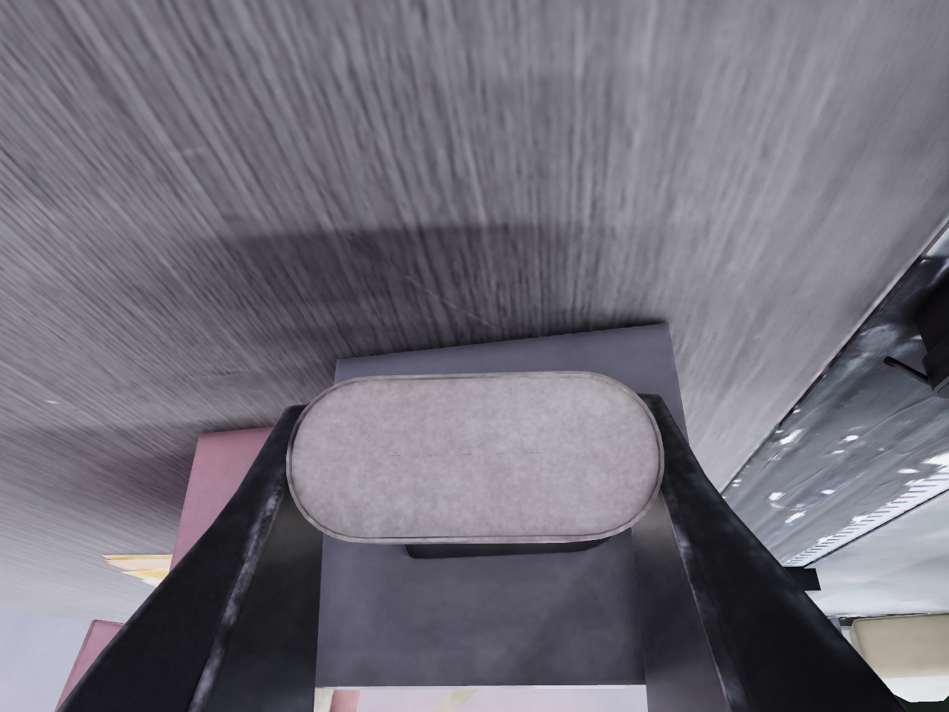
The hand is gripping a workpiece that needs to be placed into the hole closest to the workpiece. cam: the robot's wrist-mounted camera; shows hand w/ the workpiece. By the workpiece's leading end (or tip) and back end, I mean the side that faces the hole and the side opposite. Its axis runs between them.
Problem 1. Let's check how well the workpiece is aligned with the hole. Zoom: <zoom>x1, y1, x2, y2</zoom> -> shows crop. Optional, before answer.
<zoom>280, 272, 720, 712</zoom>
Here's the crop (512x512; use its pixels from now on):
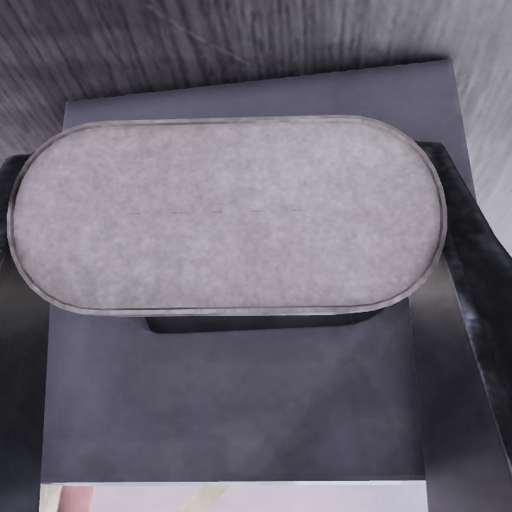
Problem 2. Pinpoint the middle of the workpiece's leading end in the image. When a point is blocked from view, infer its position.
(234, 239)
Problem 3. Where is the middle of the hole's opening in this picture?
(252, 259)
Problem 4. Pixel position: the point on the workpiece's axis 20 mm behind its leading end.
(230, 228)
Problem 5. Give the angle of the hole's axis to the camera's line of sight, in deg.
20
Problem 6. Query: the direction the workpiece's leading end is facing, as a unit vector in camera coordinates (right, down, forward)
[0.05, 0.29, 0.96]
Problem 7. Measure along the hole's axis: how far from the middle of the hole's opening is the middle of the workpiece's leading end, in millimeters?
24 mm
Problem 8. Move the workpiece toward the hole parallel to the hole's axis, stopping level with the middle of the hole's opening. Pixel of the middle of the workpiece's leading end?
(254, 269)
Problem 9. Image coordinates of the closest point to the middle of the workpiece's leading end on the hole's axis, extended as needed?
(231, 227)
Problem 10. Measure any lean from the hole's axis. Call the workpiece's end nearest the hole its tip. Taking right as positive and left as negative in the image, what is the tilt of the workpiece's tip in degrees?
-9°
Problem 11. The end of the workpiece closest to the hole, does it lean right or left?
It leans left.
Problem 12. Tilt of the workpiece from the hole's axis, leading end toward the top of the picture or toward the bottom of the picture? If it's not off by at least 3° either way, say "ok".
up
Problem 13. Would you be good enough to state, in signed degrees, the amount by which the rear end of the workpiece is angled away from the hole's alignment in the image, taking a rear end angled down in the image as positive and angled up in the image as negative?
+12°
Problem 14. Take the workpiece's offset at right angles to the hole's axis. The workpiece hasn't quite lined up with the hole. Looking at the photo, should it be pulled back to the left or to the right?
It should be pulled back to the left.
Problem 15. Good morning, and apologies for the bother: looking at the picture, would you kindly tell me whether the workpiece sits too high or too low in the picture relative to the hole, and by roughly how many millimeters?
Too low, by 3 mm
